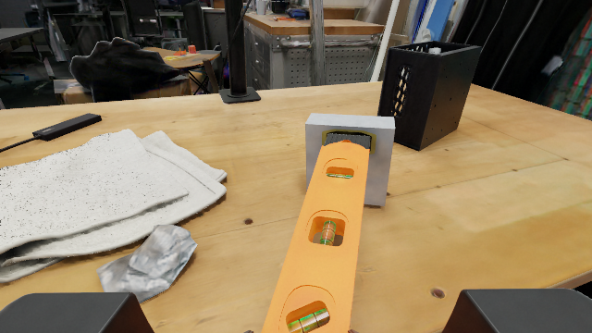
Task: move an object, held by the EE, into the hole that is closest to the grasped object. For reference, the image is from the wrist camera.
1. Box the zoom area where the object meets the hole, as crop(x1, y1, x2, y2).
crop(220, 60, 430, 270)
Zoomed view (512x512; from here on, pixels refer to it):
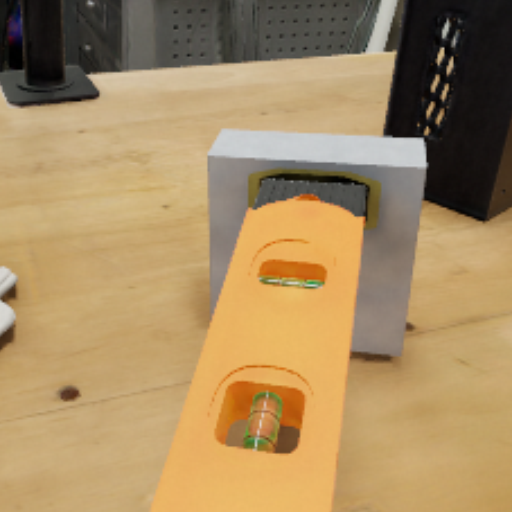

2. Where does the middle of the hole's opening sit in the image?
(312, 199)

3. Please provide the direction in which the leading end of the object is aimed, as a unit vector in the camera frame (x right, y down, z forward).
[0.25, -0.62, 0.75]

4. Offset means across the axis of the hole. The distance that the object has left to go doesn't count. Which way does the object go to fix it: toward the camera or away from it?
Away from the camera, 6.0 mm.

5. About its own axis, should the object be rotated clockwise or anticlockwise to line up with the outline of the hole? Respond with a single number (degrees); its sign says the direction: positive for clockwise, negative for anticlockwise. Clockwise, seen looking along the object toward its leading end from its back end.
0

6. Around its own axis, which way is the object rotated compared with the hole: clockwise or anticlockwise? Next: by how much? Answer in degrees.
0°

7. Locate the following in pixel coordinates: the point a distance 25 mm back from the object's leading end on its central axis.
(305, 227)

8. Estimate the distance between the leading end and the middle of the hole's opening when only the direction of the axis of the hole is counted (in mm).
3.9

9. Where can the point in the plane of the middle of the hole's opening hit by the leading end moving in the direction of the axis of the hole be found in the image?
(314, 185)

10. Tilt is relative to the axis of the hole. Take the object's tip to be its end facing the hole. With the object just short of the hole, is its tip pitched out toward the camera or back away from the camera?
Out toward the camera

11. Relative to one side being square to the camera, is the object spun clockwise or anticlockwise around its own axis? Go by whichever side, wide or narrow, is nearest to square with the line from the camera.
anticlockwise

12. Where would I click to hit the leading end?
(313, 189)
